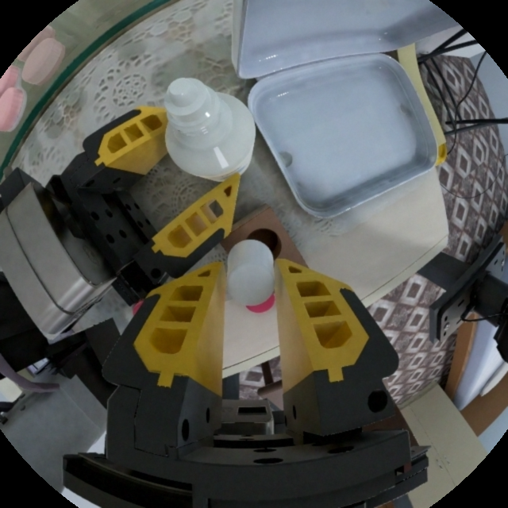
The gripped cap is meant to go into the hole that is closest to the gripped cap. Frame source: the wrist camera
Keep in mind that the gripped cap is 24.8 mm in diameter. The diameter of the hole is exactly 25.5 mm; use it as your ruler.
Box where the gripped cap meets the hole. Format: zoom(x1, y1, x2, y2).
zoom(200, 200, 310, 310)
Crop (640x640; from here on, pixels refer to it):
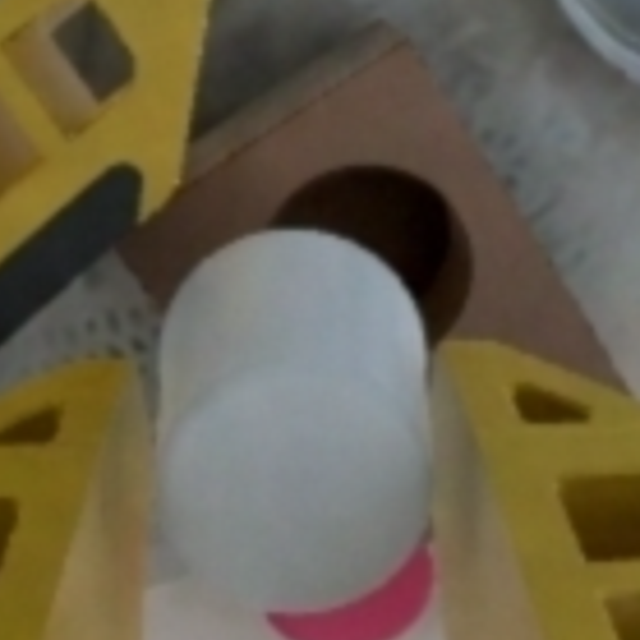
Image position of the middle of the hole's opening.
(365, 271)
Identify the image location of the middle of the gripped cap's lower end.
(292, 358)
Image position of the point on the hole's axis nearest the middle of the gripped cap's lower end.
(393, 360)
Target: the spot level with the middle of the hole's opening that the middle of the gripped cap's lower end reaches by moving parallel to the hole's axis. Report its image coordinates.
(284, 269)
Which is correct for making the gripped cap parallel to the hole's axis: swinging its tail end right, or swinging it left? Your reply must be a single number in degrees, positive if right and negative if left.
1
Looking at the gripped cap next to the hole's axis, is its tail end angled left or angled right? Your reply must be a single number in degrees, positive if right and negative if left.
-1
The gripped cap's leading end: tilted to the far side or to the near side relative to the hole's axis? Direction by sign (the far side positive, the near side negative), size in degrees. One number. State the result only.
1
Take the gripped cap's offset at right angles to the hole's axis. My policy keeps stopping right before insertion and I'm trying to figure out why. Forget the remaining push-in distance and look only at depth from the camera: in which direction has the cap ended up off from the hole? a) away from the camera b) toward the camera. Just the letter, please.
b
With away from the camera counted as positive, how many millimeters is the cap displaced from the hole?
-2.2 mm
